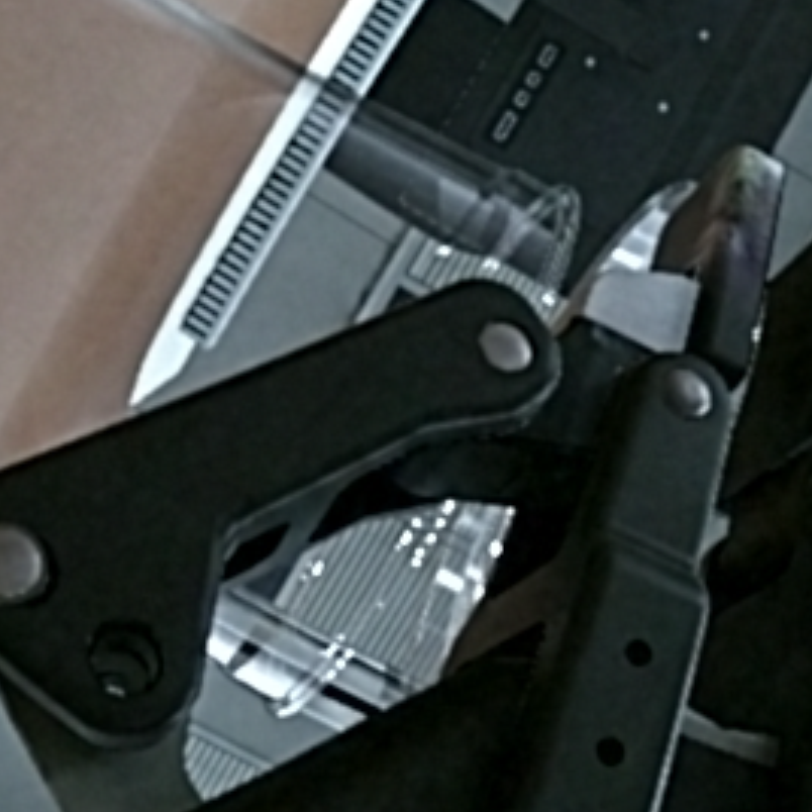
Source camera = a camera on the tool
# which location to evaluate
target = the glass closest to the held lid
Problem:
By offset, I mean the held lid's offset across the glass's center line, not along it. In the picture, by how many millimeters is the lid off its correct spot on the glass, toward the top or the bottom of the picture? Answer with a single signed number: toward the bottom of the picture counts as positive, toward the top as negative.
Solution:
-10.2 mm
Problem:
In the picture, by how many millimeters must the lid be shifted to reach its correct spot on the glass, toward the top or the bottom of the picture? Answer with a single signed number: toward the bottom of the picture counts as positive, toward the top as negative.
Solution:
+10.2 mm
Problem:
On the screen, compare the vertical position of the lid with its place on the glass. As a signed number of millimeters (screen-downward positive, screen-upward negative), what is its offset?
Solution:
-10.2 mm
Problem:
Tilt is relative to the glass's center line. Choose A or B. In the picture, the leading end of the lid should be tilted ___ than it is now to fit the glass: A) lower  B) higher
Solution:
B
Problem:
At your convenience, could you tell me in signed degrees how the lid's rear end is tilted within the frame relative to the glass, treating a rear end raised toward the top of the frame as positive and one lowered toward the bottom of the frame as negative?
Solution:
+1.5°
